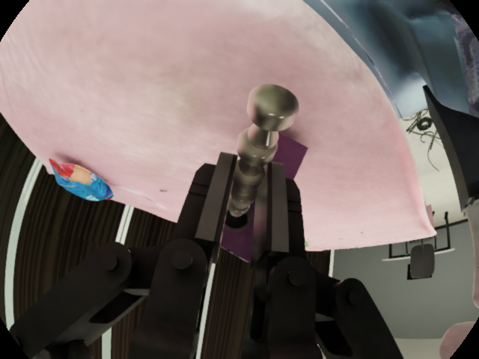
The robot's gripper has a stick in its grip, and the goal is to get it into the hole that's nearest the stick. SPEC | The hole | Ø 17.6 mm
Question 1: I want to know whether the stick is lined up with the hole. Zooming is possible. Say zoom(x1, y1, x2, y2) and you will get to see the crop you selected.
zoom(170, 170, 270, 270)
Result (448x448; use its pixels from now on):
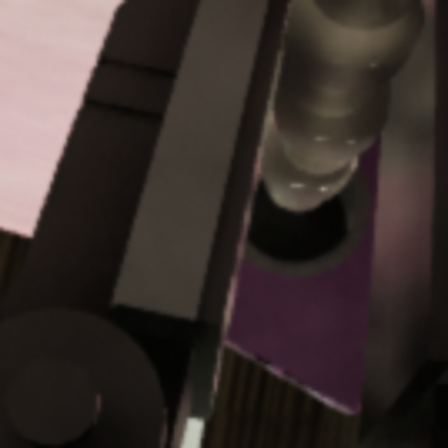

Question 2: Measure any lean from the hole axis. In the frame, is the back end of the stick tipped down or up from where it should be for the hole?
up

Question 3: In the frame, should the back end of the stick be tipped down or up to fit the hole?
down

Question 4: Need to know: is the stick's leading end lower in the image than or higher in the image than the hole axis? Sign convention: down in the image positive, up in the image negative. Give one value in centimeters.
-0.02

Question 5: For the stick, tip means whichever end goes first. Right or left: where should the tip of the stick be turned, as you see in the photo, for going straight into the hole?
right

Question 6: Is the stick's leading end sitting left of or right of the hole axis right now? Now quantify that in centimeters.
0.00 cm

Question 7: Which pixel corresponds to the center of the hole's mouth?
[294, 202]

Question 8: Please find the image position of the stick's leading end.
[296, 183]

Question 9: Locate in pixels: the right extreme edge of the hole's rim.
[356, 202]

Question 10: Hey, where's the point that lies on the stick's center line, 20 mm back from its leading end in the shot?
[313, 130]

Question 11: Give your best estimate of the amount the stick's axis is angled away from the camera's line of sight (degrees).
18

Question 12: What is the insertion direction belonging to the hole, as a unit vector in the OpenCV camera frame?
[-0.05, 0.40, 0.91]

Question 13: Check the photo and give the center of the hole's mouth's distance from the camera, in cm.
12.3 cm

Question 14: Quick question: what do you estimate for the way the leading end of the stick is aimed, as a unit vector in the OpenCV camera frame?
[-0.11, 0.44, 0.89]

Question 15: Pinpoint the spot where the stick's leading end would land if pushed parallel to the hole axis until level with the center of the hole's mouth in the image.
[294, 200]

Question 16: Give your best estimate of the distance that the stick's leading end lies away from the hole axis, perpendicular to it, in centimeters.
0.02
